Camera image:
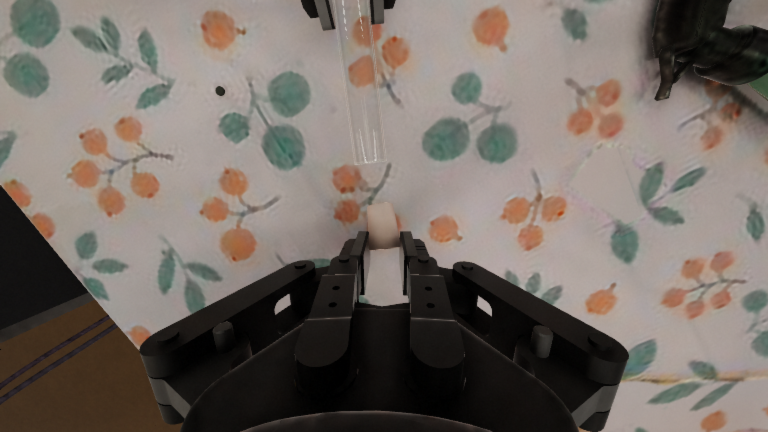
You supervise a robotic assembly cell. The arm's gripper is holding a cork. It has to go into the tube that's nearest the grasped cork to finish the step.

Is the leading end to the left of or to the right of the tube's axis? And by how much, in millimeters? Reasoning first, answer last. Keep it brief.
Leading end at [380, 205], tube at [370, 163]
Gap along the axis ≈ 25.8 mm
Pushed straight in, it lands at [374, 162]
Its miss has a component of 4.3 px right
Scale that way ≈ 1.68 px/mm
Offset = 4.3 / 1.68 = 2.6 mm
Final answer: Right, 2.6 mm

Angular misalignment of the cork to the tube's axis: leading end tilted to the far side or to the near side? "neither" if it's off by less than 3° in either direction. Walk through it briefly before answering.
If it were straight, the cork would be seen about 98° from end-on
It's seen about 79° from end-on
Its tail end leans 98 - 79 = 19° to the near side, so its leading end points to the far side
Final answer: Far side
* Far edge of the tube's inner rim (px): [370, 163]
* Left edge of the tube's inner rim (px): [356, 164]
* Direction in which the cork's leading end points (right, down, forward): [-0.12, -0.98, 0.14]
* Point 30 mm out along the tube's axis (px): [376, 212]
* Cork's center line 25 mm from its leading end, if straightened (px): [384, 243]
